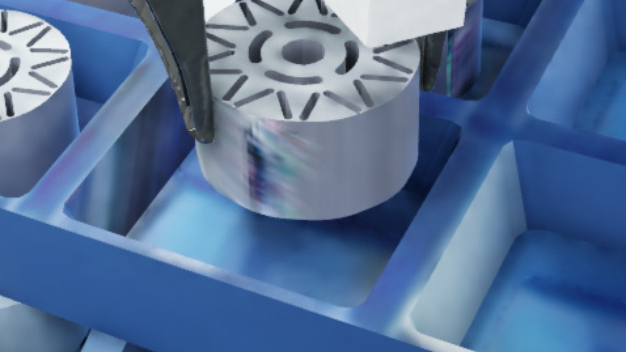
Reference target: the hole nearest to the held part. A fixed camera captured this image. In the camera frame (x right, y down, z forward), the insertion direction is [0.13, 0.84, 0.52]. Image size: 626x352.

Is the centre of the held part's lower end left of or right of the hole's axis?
right
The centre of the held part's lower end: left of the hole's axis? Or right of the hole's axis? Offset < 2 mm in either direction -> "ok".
right
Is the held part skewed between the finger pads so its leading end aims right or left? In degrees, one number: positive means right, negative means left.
0
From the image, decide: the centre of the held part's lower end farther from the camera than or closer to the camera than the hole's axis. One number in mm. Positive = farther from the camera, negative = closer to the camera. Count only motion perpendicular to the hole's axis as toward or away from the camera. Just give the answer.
6.6
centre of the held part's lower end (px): (305, 147)
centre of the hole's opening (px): (264, 169)
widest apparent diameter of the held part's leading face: 222 px
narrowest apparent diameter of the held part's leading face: 137 px
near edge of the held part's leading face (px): (309, 220)
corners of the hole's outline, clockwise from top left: (188, 52), (469, 125), (358, 314), (54, 214)
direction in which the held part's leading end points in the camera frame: [0.12, 0.85, 0.52]
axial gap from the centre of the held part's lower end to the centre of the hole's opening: 3.9 mm
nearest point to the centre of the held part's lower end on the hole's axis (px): (263, 160)
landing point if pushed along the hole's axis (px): (305, 156)
